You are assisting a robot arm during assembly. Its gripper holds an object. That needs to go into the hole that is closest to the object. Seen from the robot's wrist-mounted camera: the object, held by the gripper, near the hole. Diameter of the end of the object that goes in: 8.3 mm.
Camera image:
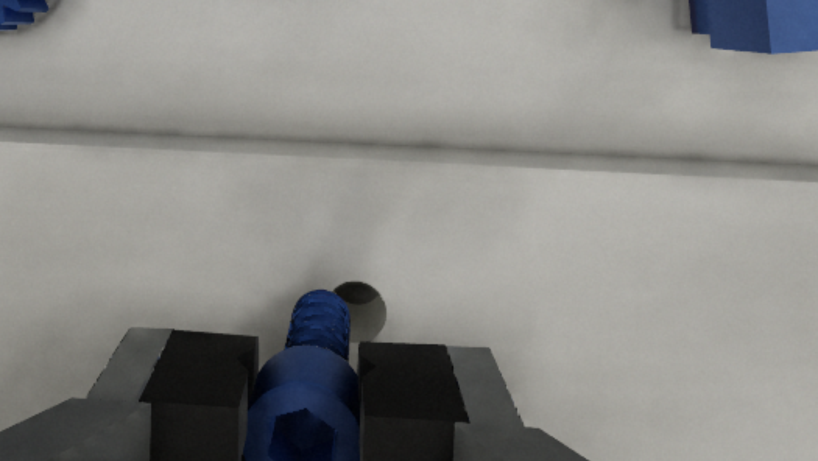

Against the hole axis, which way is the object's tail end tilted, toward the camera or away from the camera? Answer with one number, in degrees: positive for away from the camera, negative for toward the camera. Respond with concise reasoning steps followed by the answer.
Leading end at [321, 315]
20 mm back along its center line: [308, 395]
If it were straight, that would be at [309, 387]
The difference has a component of 7.9 px away from the camera
At about 8.69 px/mm, that's 7.9 / 8.69 = 0.9 mm
Its tail end leans asin(0.9 / 20) = 3° that way, so its leading end points toward the camera
Answer: 3

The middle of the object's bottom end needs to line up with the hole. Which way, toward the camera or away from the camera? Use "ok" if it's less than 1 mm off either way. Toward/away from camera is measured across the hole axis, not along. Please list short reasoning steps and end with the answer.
Leading end at [321, 315], hole at [355, 312]
Gap along the axis ≈ 4.4 mm
Pushed straight in, it lands at [323, 303]
Its miss has a component of 4.1 px toward the camera
Scale that way ≈ 6.74 px/mm
Offset = 4.1 / 6.74 = 0.6 mm
Answer: ok

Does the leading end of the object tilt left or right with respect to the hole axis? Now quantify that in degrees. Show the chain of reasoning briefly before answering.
Leading end at [321, 315]
20 mm back along its center line: [308, 395]
If it were straight, that would be at [309, 387]
The difference has a component of 0.1 px left
At about 8.77 px/mm, that's 0.1 / 8.77 = 0.0 mm
Its tail end leans asin(0.0 / 20) = 0° that way
Answer: 0°
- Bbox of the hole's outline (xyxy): [325, 282, 385, 342]
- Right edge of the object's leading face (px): [350, 320]
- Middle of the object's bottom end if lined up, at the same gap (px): [354, 324]
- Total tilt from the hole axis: 3°
